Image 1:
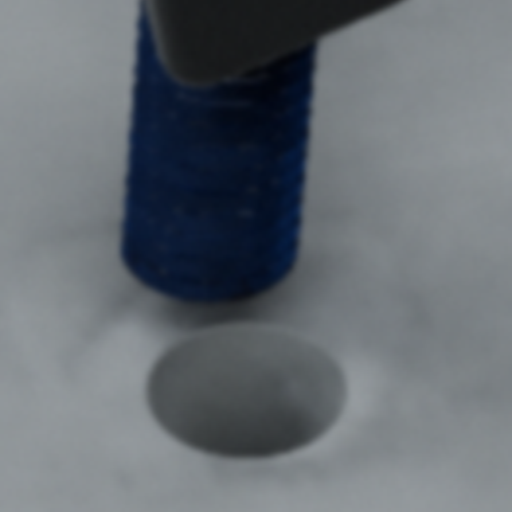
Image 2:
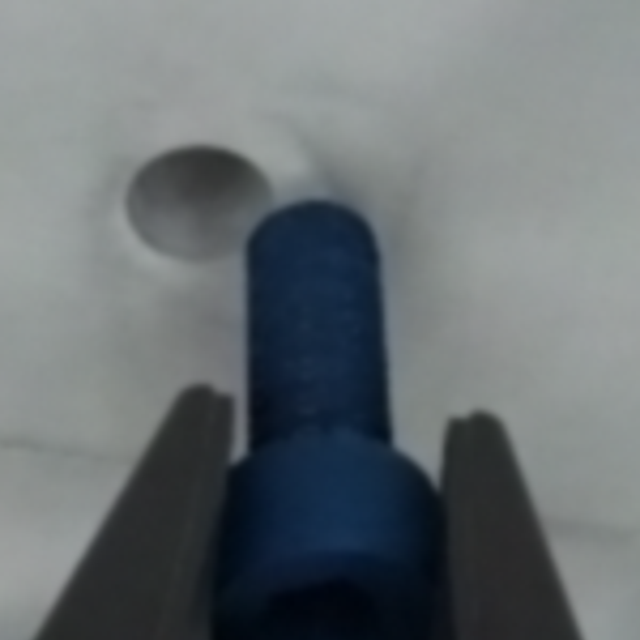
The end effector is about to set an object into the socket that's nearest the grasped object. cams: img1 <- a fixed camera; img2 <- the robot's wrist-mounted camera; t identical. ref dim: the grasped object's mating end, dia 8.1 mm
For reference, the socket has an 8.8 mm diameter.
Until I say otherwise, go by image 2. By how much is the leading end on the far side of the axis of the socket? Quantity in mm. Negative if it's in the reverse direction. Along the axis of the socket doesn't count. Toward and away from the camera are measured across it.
1.4
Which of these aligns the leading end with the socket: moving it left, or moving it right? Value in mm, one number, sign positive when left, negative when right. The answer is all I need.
6.7
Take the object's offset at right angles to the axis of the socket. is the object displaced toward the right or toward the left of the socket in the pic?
toward the right
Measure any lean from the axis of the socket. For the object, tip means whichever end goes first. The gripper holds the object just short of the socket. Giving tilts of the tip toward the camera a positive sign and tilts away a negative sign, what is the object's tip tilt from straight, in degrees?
+4°
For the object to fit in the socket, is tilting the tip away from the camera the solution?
Yes
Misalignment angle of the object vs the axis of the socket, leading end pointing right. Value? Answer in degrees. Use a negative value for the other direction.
0
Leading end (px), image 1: (209, 250)
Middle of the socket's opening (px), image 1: (246, 388)
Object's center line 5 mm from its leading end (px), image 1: (216, 164)
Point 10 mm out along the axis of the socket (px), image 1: (247, 222)
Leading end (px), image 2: (312, 250)
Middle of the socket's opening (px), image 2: (201, 207)
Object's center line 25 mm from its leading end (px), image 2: (326, 577)
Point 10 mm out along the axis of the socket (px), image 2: (198, 315)
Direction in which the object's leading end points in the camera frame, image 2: [-0.07, -0.69, 0.72]
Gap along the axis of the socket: 2.4 mm
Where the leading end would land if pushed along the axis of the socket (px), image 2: (311, 225)
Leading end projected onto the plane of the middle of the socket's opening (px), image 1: (209, 289)
